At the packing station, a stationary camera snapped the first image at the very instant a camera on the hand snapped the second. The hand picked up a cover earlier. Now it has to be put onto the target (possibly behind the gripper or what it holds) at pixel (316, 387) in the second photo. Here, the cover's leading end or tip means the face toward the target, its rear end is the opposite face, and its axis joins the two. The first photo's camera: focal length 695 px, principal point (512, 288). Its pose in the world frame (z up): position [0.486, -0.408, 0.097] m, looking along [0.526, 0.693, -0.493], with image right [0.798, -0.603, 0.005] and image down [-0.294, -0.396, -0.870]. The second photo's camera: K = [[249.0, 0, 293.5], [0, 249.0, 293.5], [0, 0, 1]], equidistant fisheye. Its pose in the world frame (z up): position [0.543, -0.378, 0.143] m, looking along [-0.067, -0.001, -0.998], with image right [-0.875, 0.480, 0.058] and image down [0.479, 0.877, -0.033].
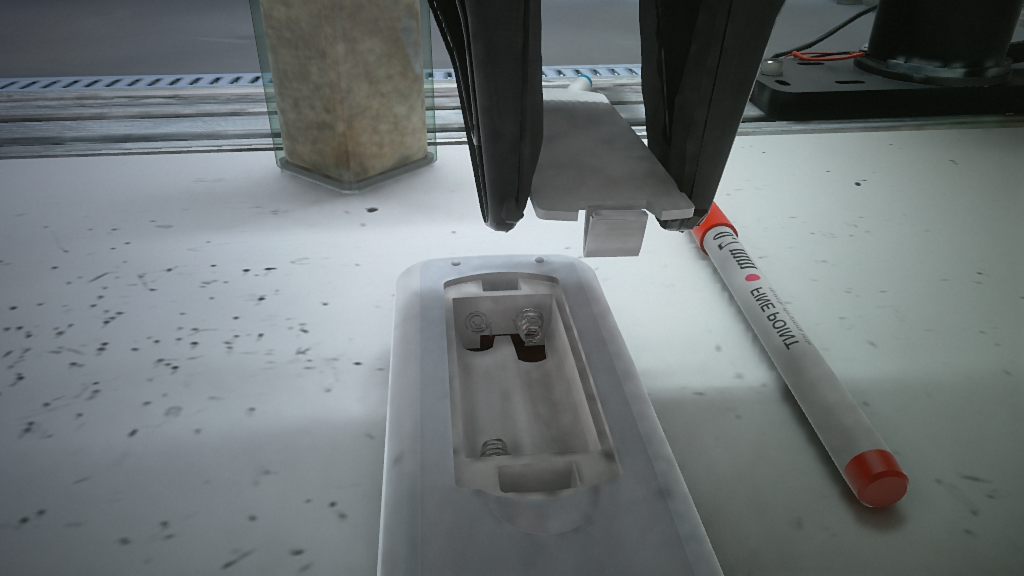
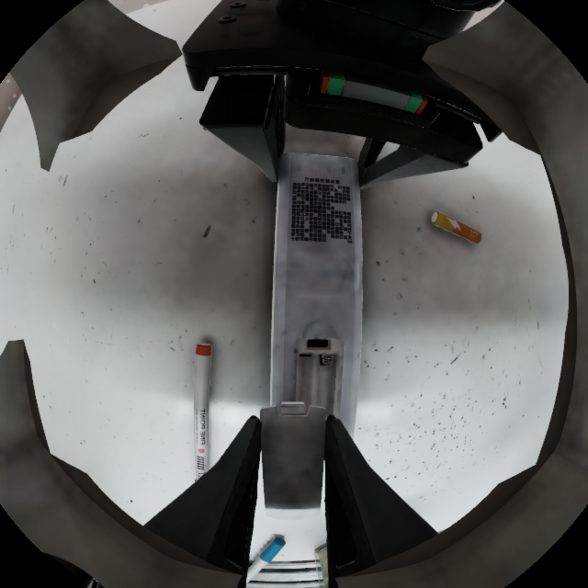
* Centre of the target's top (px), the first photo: (524, 381)
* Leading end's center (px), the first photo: (610, 255)
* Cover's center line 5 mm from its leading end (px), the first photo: (614, 228)
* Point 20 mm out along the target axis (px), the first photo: (525, 283)
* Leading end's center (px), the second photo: (292, 403)
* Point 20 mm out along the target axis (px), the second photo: (322, 401)
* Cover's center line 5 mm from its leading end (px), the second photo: (292, 407)
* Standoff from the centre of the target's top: 25.1 mm
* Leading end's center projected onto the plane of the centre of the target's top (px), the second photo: (290, 384)
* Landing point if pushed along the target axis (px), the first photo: (599, 381)
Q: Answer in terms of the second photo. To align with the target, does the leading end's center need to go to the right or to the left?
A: Right
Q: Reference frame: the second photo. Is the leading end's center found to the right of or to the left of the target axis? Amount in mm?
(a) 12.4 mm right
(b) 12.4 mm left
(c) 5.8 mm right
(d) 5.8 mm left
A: b
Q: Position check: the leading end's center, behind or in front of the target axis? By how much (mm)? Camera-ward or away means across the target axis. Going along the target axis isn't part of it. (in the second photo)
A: 5.5 mm in front
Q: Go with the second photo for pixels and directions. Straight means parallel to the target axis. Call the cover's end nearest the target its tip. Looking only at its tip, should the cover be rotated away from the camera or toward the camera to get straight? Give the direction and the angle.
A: Toward the camera, 4°
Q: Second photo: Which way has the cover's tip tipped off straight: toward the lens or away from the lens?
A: Away from the lens, by 4°.
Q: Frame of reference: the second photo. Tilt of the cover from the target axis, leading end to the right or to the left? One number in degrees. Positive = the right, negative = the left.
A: +1
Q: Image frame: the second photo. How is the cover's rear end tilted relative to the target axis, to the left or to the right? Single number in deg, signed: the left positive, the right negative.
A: +1
